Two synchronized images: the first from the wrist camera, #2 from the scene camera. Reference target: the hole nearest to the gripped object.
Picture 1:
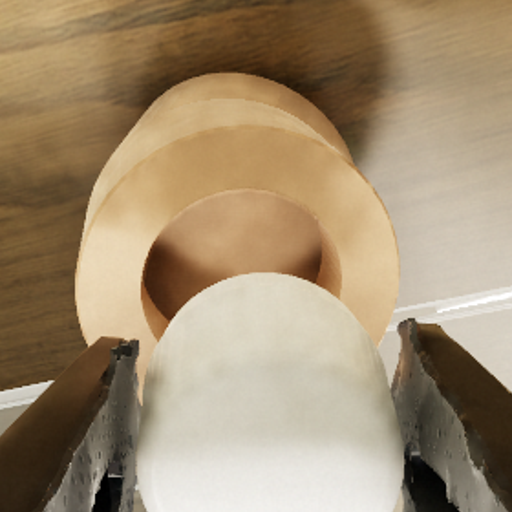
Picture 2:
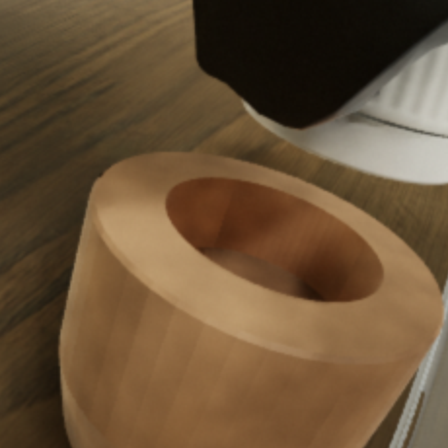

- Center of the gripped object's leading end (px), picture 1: [264, 372]
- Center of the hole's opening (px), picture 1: [242, 286]
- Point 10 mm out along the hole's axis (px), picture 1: [252, 315]
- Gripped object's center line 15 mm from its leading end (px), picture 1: [268, 440]
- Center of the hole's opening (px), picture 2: [278, 231]
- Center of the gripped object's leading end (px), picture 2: [356, 126]
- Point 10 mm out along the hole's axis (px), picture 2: [304, 165]
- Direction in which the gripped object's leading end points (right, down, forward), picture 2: [-0.19, 0.85, 0.48]
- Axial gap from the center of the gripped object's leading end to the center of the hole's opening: 17.6 mm
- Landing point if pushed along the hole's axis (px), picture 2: [305, 248]
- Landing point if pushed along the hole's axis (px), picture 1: [245, 314]
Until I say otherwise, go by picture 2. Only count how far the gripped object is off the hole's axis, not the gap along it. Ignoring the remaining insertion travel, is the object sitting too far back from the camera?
No.
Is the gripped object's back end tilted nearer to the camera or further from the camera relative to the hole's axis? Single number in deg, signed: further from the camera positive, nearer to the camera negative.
-6.8
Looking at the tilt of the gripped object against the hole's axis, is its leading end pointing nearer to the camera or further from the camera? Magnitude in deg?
Further, 6.8°
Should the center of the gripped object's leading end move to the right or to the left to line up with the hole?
Left
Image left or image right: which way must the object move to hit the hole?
Image left
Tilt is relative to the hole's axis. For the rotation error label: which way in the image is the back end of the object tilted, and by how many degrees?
Left, 3.3°
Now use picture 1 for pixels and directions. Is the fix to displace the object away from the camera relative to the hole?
No
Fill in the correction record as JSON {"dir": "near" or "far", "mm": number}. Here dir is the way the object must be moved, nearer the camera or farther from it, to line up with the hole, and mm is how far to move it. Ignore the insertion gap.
{"dir": "near", "mm": 4.6}
